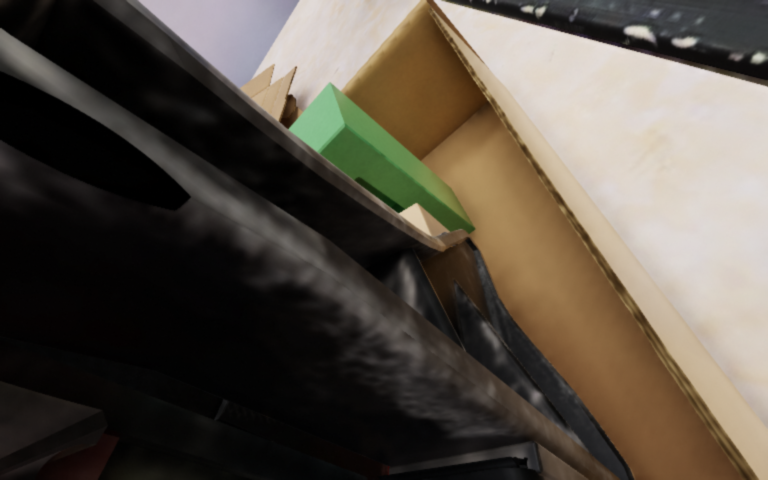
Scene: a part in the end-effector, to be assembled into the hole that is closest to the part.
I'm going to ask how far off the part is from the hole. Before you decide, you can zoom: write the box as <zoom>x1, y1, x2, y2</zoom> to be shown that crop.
<zoom>260, 20, 570, 330</zoom>
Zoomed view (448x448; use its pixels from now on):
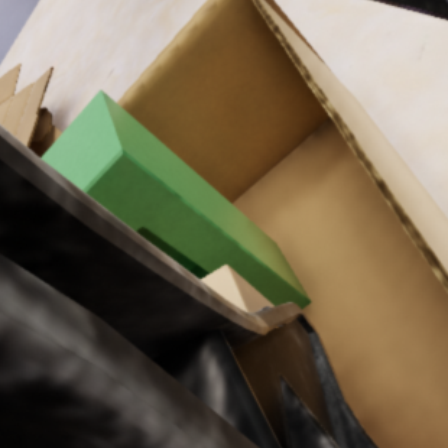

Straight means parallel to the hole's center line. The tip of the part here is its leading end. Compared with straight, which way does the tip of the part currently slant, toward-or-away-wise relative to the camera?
Toward the camera

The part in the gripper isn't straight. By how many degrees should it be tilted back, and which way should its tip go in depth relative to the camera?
13°, tip away from the camera

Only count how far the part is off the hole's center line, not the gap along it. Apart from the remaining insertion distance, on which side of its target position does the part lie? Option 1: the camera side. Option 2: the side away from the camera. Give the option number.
1

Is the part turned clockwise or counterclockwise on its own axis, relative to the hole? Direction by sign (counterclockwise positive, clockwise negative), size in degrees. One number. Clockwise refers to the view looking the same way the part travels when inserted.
-7
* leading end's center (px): (202, 316)
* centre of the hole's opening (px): (144, 301)
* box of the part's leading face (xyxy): [118, 261, 277, 358]
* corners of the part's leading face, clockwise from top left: (118, 327), (226, 261), (277, 306), (184, 358)
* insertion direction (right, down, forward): [-0.25, -0.71, 0.66]
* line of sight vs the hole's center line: 46 degrees
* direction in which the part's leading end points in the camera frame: [-0.28, -0.83, 0.49]
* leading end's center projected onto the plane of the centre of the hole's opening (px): (186, 274)
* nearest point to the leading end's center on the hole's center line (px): (156, 344)
